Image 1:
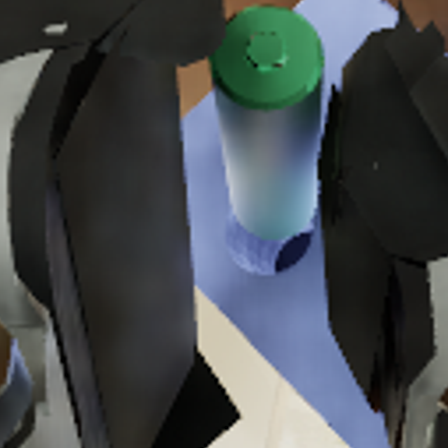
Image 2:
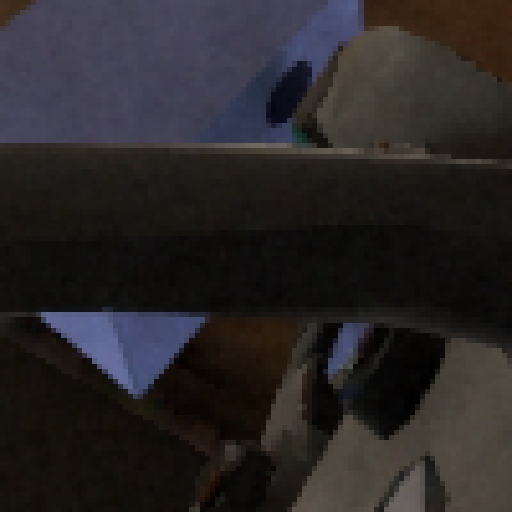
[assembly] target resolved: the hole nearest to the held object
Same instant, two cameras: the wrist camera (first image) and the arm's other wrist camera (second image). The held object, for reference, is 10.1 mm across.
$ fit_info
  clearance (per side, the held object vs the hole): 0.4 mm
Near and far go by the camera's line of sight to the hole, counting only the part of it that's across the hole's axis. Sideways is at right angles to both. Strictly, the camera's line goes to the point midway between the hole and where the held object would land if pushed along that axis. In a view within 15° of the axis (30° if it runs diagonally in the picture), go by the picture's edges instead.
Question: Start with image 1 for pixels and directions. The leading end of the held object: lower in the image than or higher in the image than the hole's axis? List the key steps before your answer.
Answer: Leading end at (274, 200), hole at (268, 229)
Gap along the axis ≈ 2.9 mm
Pushed straight in, it lands at (279, 205)
Its miss has a component of 24.0 px up in the image
Scale that way ≈ 8.07 px/mm
Offset = 24.0 / 8.07 = 3.0 mm
Final answer: Higher
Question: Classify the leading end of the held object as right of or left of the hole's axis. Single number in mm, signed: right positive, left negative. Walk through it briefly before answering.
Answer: Leading end at (274, 200), hole at (268, 229)
Gap along the axis ≈ 2.9 mm
Pushed straight in, it lands at (279, 205)
Its miss has a component of 11.1 px right
Scale that way ≈ 8.09 px/mm
Offset = 11.1 / 8.09 = 1.4 mm
Final answer: +1.4
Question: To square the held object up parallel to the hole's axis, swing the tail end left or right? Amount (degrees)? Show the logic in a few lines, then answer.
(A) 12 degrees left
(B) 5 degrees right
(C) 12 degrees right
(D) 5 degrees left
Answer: Leading end at (274, 200)
30 mm back along its center line: (269, 110)
If it were straight, that would be at (204, 131)
The difference has a component of 62.6 px right
At about 9.98 px/mm, that's 62.6 / 9.98 = 6.3 mm
Its tail end leans asin(6.3 / 30) = 12° that way, so its leading end points left
Final answer: A
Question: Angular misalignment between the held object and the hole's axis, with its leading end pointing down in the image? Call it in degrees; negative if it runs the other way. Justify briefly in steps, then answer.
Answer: Leading end at (274, 200)
30 mm back along its center line: (269, 110)
If it were straight, that would be at (204, 131)
The difference has a component of 19.1 px up in the image
At about 9.86 px/mm, that's 19.1 / 9.86 = 1.9 mm
Its tail end leans asin(1.9 / 30) = 4° that way, so its leading end points down in the image
Final answer: +4
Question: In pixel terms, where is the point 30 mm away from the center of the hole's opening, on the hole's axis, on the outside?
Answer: (198, 169)
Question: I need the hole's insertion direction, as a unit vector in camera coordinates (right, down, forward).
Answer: [0.22, 0.36, 0.91]
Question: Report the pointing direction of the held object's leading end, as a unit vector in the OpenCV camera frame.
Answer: [0.02, 0.43, 0.90]
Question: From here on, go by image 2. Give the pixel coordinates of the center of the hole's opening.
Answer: (289, 93)
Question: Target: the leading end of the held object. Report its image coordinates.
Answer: (310, 109)
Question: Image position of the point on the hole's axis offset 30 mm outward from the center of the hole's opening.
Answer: (452, 193)
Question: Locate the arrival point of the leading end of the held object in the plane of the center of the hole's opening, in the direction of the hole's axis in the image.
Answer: (296, 100)
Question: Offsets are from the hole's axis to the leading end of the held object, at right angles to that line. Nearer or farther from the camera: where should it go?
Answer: nearer
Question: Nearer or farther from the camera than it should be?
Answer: farther
